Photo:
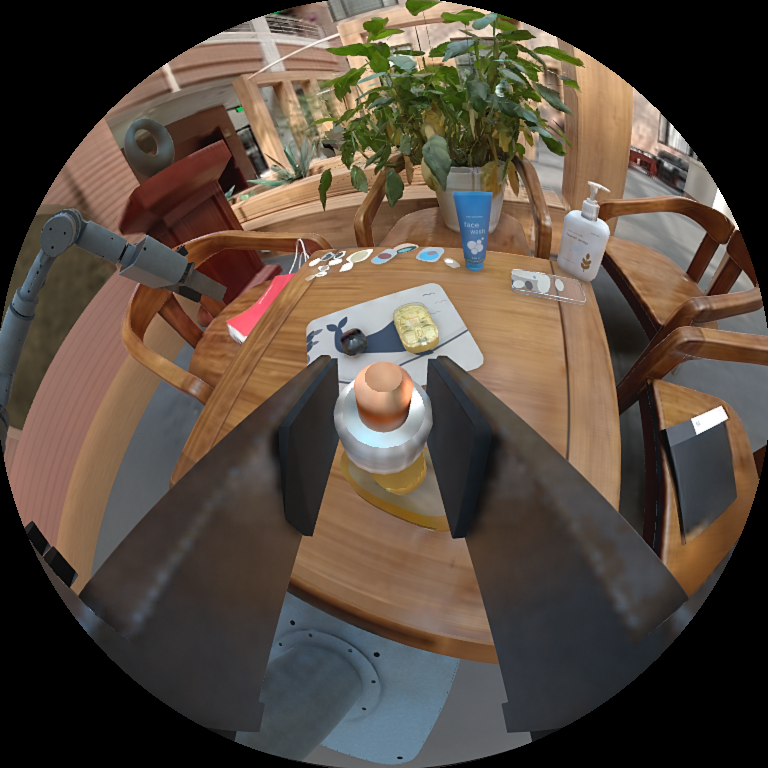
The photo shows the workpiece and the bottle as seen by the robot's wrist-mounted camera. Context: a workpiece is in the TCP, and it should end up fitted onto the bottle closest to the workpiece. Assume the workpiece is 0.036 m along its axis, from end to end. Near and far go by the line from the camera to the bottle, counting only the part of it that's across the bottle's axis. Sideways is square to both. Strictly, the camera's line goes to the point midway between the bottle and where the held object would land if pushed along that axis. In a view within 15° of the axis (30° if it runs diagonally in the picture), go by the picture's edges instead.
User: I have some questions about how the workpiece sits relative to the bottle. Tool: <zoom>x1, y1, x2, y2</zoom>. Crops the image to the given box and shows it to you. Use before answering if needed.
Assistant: <zoom>300, 340, 470, 510</zoom>
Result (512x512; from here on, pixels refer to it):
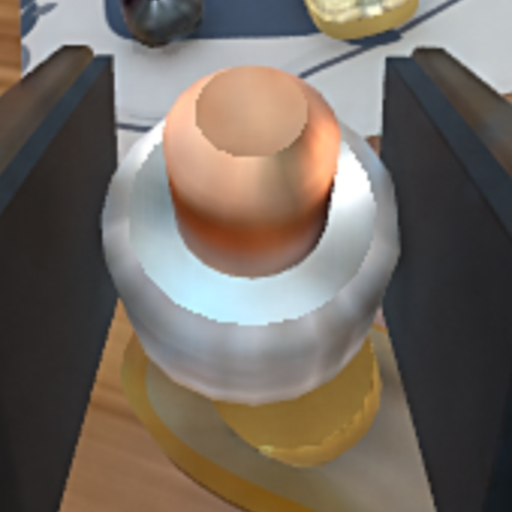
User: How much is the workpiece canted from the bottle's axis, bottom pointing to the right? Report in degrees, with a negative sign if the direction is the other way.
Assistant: -11.2
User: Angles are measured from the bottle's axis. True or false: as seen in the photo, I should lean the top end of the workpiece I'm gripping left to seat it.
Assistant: True
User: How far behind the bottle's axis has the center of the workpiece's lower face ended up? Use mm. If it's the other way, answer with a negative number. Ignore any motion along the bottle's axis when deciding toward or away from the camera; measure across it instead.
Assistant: +3
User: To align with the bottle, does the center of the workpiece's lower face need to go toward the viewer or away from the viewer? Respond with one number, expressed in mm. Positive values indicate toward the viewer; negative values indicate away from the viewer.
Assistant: +3
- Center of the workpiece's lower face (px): (251, 281)
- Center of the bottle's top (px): (288, 366)
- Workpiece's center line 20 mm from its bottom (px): (251, 203)
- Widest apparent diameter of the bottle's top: 170 px
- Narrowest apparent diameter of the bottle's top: 157 px
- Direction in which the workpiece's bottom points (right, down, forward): [0.00, 0.55, 0.84]
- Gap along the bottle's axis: 25 mm
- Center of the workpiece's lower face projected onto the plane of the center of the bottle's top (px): (287, 341)
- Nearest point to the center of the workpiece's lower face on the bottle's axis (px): (252, 311)
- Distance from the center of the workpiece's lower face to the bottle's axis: 4 mm
